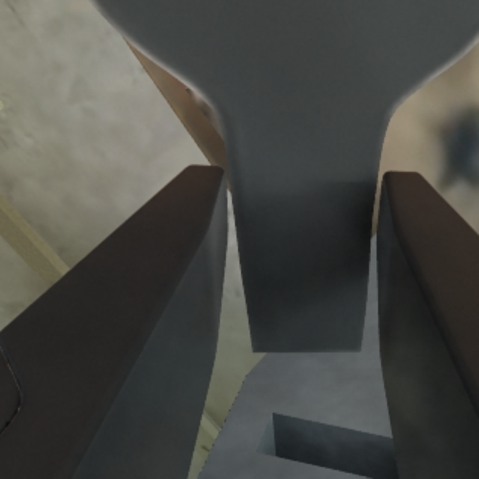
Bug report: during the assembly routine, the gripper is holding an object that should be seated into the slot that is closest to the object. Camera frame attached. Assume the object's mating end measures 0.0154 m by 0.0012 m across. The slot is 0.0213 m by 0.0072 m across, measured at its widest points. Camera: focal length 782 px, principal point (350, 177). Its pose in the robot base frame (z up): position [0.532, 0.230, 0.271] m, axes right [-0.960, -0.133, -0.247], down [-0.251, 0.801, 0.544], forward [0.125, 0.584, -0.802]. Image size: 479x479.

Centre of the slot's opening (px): (334, 447)
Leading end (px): (307, 349)
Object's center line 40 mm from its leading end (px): (300, 78)
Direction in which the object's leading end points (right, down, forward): [-0.02, 0.82, 0.57]
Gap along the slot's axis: 18.2 mm
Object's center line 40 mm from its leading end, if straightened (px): (294, 76)
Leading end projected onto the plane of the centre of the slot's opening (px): (311, 437)

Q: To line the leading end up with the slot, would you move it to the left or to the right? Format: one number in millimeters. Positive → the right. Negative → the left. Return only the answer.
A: 3.3

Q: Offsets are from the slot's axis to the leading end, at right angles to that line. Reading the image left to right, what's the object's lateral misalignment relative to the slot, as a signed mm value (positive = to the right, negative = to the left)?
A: -3.3 mm

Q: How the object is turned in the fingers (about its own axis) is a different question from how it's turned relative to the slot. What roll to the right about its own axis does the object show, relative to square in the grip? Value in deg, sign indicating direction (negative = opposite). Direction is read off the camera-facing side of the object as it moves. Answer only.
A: 0

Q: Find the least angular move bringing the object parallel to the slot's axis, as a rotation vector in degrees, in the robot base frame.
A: [1, 0, 1]

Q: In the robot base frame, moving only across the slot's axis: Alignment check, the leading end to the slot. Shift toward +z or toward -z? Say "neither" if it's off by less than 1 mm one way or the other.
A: neither

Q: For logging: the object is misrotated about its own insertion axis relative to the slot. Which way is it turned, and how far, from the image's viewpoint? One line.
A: counterclockwise 16 degrees

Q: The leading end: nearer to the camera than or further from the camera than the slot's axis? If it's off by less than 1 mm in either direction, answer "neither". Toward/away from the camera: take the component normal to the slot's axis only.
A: Further

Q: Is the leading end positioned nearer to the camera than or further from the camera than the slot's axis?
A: Further

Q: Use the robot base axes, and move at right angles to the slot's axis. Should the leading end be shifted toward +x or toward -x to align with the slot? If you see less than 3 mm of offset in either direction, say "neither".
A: -x

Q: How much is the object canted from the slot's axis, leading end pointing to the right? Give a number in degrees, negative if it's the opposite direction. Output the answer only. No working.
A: -1

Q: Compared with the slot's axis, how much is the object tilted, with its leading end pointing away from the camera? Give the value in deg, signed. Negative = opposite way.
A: 1
